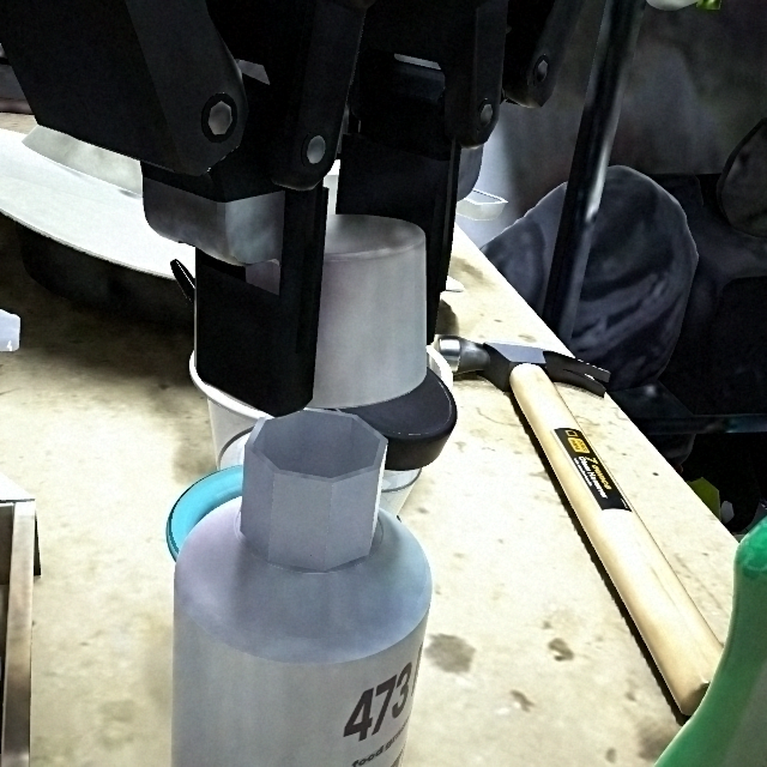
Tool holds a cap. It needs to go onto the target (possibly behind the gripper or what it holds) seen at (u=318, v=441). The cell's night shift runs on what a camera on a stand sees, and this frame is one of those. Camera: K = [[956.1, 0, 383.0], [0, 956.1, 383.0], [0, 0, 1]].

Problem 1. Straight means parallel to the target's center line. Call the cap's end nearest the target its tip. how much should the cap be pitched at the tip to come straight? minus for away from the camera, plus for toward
-6.1°

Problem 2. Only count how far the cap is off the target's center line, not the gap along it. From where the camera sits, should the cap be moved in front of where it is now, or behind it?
behind

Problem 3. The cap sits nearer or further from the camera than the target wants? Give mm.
Nearer, 1 mm.

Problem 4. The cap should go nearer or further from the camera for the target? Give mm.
Further, 1 mm.

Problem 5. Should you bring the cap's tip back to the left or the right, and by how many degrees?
The left, 7.8°

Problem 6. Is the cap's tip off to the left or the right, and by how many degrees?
The right, 7.8°

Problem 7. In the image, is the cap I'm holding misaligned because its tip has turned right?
Yes

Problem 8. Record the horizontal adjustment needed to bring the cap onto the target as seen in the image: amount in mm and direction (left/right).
2 mm left
